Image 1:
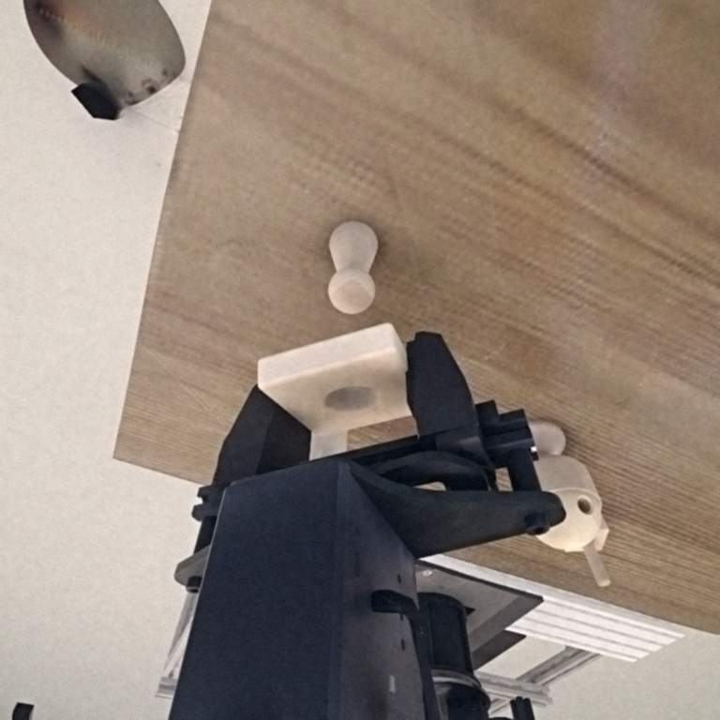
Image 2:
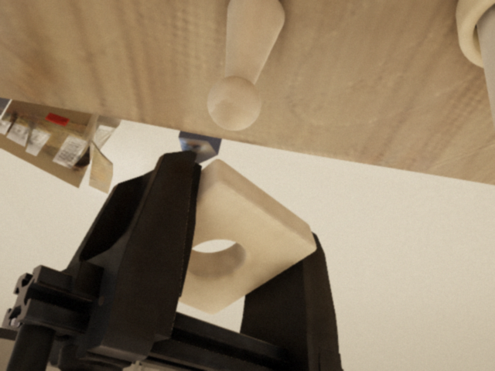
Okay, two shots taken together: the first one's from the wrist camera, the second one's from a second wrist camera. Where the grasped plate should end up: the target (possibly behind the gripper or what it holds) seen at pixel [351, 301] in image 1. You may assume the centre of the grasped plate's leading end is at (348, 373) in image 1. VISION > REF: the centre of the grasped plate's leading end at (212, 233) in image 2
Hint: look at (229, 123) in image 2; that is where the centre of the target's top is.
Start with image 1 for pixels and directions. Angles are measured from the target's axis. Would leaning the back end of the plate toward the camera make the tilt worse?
No

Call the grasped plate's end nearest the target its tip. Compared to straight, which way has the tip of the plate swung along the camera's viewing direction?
Toward the camera

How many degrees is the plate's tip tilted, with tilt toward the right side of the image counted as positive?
-7°

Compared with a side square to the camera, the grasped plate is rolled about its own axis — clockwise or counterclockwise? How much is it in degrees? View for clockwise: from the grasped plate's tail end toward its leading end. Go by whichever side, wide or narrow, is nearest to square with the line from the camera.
counterclockwise, 18°
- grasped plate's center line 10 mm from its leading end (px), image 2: (216, 260)
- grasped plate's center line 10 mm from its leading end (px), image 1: (350, 399)
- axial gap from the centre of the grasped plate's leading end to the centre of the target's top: 44 mm
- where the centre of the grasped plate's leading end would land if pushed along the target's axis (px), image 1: (350, 308)
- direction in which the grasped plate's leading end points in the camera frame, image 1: [-0.11, -0.85, 0.52]
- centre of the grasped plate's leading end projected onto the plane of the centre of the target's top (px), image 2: (238, 123)

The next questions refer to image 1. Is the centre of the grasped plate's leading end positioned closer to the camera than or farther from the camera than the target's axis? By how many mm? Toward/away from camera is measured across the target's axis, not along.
farther, 3 mm

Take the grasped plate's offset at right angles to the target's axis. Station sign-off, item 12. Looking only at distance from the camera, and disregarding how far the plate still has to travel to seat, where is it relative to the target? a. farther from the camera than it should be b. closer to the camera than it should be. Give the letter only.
a
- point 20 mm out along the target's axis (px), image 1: (350, 327)

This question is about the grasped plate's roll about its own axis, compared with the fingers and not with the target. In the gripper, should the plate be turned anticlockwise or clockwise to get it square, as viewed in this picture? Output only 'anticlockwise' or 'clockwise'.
anticlockwise

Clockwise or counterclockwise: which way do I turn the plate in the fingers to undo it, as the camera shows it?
counterclockwise
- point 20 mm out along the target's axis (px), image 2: (218, 169)
